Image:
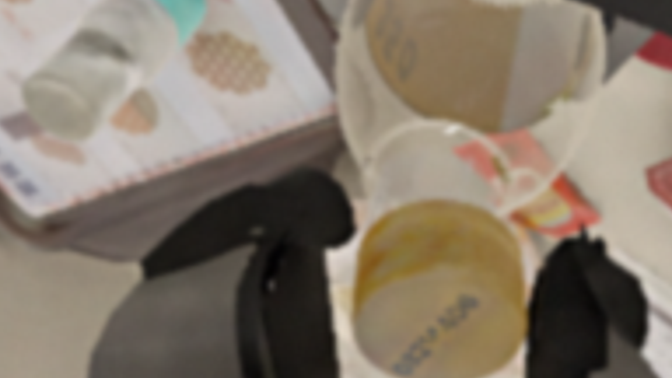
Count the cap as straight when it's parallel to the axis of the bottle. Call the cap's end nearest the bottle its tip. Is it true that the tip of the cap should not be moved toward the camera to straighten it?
No

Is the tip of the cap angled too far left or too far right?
Too far left

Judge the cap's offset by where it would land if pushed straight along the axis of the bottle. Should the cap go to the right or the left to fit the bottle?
It should go to the left.

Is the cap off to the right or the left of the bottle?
It's off to the right.

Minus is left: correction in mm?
-3.6 mm
